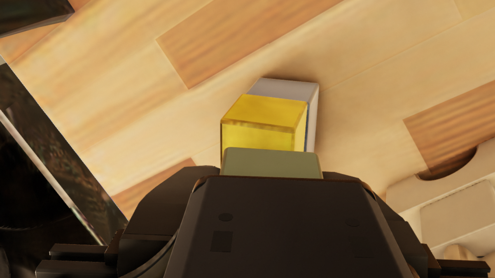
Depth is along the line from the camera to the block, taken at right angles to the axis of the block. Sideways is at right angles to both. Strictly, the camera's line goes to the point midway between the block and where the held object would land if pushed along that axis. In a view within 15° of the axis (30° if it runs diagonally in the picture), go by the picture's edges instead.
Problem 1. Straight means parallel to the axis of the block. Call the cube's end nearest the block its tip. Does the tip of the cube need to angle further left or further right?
Further right

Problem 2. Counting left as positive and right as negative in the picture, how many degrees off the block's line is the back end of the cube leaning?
-14°

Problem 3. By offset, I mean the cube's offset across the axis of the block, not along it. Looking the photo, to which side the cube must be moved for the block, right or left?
Left

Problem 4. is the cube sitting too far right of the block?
yes

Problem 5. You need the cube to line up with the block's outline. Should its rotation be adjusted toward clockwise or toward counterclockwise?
It should be adjusted toward counterclockwise.

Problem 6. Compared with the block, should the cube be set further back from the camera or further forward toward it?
Further back
